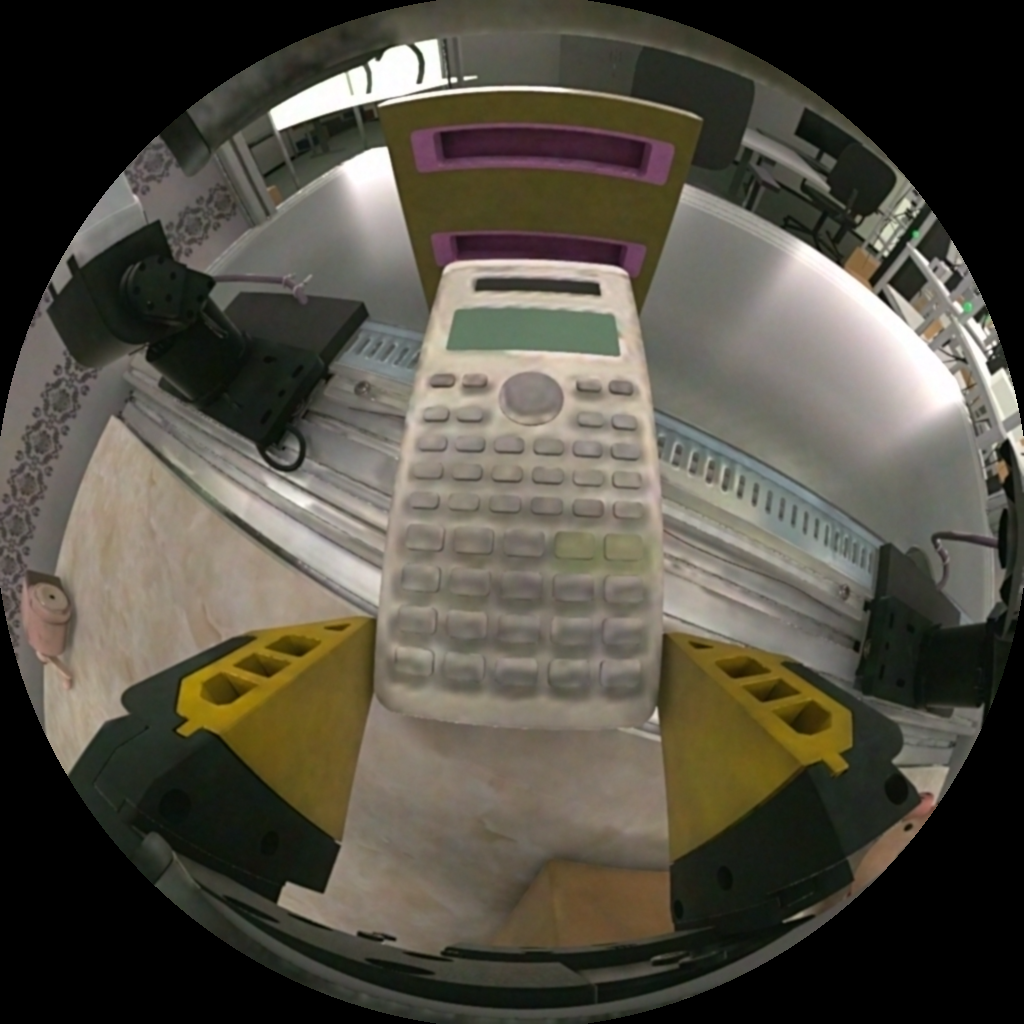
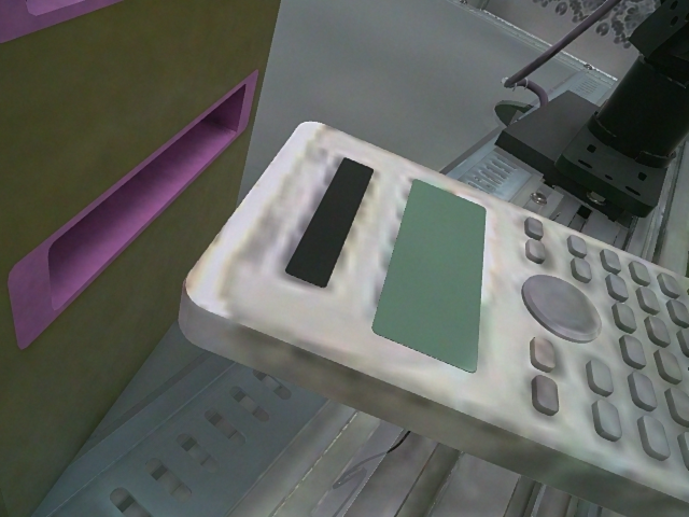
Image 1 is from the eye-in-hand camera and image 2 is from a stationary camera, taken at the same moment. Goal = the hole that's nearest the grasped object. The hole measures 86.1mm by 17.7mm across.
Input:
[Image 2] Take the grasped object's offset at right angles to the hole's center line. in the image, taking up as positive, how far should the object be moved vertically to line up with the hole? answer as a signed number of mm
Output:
-1.1 mm

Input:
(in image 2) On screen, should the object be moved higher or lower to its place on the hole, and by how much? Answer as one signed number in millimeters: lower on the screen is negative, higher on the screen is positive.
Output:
-1.1 mm

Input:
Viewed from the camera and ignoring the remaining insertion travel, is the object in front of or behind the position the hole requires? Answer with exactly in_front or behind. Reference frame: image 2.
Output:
in_front

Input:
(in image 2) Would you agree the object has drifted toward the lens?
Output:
Yes

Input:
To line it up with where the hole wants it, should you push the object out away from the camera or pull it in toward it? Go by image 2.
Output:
Push out
